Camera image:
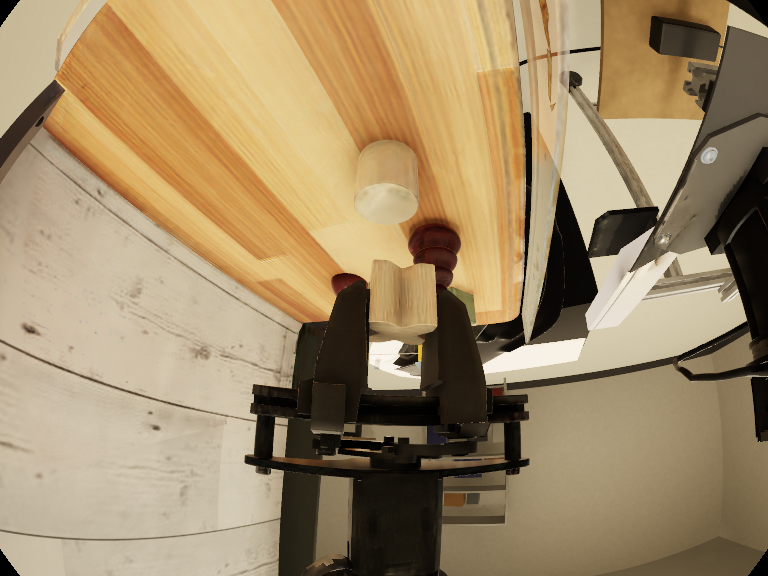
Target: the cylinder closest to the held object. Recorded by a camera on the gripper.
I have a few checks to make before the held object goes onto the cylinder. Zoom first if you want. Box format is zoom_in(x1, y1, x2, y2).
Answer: zoom_in(290, 160, 500, 370)
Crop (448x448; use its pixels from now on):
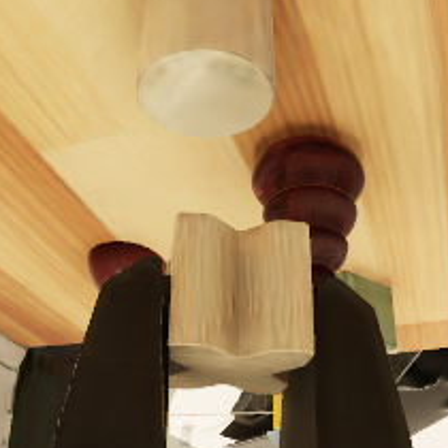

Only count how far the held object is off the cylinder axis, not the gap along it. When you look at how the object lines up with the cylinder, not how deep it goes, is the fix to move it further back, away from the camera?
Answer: No

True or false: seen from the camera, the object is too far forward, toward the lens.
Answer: False

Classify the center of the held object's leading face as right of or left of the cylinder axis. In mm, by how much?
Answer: right, 6.4 mm

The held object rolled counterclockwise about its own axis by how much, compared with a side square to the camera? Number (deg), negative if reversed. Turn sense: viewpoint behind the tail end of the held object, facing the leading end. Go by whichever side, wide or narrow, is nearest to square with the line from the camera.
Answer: -9.0

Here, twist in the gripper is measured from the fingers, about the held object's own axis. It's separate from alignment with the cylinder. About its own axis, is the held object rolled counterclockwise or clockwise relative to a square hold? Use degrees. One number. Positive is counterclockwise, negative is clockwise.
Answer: 0.7
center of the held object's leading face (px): [232, 249]
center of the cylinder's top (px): [204, 97]
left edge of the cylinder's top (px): [134, 96]
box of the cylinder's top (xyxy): [134, 48, 275, 139]
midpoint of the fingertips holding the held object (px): [233, 296]
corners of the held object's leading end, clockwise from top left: [175, 209], [311, 222], [280, 282], [164, 273]
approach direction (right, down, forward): [0.04, -0.89, 0.44]
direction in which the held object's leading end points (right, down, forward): [0.03, -0.90, 0.44]
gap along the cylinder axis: 31.7 mm
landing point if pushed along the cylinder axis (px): [234, 119]
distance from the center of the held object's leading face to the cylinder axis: 9.3 mm
